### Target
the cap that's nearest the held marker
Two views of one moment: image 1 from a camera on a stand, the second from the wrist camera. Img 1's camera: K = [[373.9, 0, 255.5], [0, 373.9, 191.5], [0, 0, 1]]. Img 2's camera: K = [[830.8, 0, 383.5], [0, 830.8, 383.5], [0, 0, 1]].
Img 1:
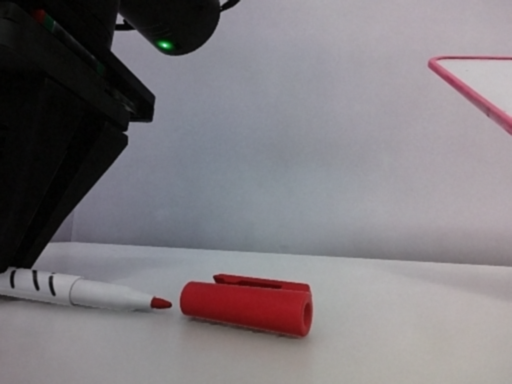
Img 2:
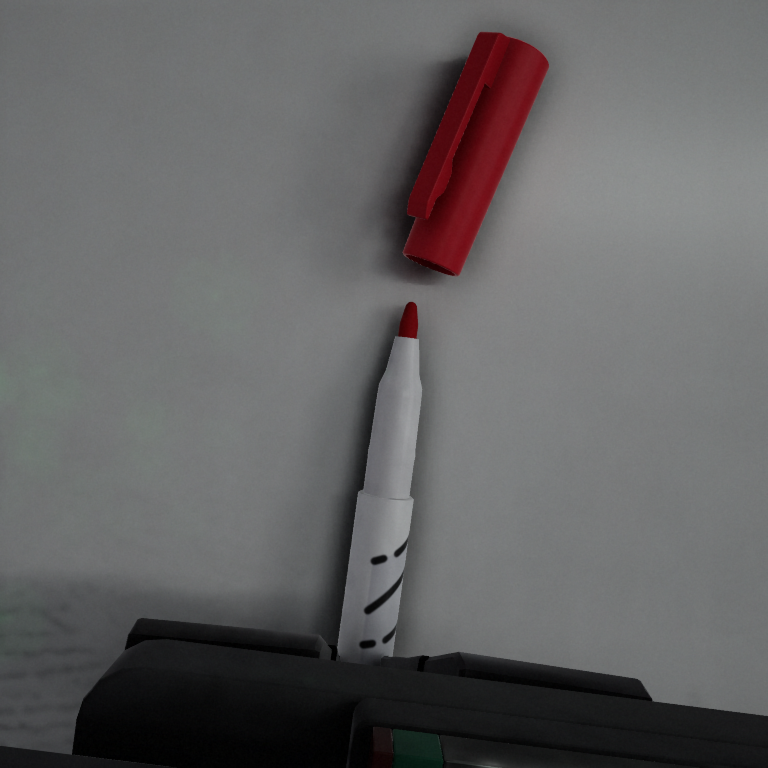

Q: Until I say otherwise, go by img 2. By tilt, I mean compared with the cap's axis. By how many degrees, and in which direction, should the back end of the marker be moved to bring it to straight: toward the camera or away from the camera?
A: 2°, away from the camera
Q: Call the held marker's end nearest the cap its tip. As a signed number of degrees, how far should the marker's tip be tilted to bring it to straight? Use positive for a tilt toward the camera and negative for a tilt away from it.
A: +2°
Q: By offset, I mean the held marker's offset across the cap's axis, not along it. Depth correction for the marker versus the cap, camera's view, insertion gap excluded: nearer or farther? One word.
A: nearer
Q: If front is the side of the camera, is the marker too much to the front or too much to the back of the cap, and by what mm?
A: Too much to the back, 3.1 mm.
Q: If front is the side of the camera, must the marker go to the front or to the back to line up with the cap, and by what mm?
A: To the front, 3.1 mm.
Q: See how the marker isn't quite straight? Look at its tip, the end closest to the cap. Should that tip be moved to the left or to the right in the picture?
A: Right
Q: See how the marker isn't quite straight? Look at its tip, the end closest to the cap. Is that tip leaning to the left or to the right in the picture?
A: Left
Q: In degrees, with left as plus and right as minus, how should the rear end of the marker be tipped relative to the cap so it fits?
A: +14°
